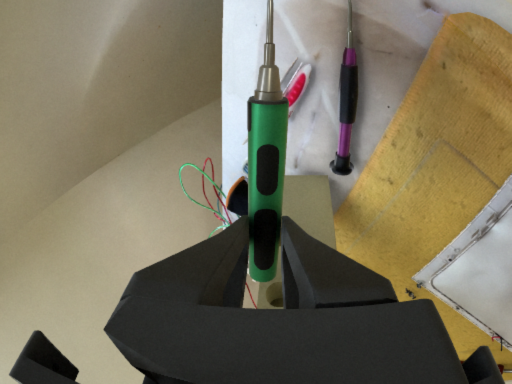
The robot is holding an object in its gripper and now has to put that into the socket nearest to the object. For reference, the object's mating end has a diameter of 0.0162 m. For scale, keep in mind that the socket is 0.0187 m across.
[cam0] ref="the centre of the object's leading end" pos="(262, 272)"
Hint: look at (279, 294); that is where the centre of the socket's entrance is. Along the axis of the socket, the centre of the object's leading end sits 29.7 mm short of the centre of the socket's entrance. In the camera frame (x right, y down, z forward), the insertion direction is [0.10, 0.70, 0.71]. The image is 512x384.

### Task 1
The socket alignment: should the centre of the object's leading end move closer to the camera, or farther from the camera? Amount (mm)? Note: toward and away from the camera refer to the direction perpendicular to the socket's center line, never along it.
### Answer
closer, 2.9 mm

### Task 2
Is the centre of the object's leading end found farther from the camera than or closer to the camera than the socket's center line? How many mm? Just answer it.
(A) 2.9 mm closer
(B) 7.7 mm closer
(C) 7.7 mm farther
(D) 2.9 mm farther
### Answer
D

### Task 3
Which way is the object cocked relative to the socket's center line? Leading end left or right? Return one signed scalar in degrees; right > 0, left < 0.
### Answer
-7.3

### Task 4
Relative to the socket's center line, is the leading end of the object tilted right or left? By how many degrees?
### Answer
left, 7.3°

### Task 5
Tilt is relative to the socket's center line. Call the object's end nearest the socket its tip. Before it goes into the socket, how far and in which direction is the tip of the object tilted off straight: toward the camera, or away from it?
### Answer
13.9° toward the camera

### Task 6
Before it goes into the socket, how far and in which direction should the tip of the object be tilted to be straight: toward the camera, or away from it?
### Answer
13.9° away from the camera

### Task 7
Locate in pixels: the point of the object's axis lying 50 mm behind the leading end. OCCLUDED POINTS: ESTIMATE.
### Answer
(265, 199)

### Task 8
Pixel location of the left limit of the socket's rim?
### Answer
(265, 296)

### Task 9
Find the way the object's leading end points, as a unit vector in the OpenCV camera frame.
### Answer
[-0.01, 0.86, 0.52]

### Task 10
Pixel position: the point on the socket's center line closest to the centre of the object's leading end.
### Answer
(278, 275)

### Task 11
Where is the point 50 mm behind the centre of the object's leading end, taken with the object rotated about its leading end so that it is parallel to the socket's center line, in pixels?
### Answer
(253, 218)

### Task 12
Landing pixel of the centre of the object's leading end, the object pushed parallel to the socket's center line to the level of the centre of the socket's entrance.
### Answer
(266, 292)
